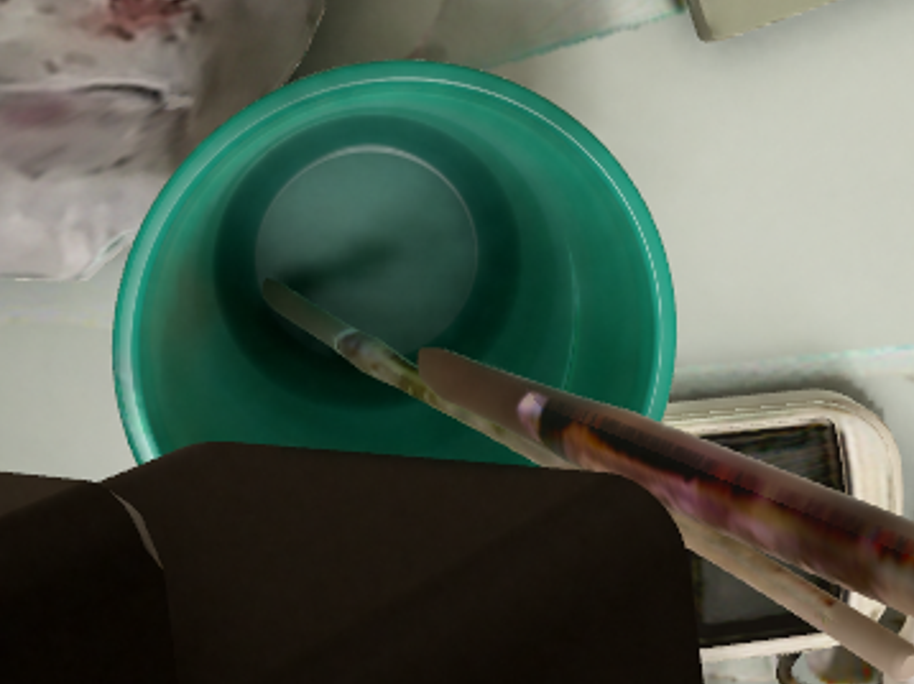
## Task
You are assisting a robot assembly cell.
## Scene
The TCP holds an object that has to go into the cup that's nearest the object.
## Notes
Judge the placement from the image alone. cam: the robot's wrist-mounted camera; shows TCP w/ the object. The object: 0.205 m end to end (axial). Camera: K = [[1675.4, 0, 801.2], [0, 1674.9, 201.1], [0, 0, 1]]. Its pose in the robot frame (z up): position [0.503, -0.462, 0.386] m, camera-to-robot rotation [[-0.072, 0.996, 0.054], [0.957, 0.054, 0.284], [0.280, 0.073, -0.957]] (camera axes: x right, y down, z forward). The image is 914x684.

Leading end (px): (423, 365)
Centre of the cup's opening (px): (405, 344)
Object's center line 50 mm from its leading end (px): (580, 430)
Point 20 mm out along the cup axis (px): (413, 365)
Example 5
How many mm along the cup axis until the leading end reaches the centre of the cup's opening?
Hard to tell when looking along the axis: about 14 to 42 mm. A side view would help.
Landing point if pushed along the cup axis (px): (415, 346)
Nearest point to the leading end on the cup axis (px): (412, 363)
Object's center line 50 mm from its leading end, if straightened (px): (450, 436)
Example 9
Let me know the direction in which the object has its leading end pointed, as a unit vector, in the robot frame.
[0.01, -0.31, -0.95]
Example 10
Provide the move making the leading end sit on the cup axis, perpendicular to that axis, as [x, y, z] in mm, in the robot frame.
[-0.3, -1.6, 0.0]
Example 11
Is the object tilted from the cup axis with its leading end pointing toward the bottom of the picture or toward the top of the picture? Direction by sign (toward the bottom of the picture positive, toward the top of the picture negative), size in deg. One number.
-1
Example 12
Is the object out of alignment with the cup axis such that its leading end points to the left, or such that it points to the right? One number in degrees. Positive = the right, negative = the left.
-18
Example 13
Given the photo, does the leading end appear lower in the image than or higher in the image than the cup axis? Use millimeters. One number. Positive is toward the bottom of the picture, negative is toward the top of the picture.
0.4
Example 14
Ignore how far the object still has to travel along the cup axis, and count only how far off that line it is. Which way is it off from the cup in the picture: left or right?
Right
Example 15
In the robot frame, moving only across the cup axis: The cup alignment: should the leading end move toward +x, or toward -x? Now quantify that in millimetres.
-x, 0.3 mm
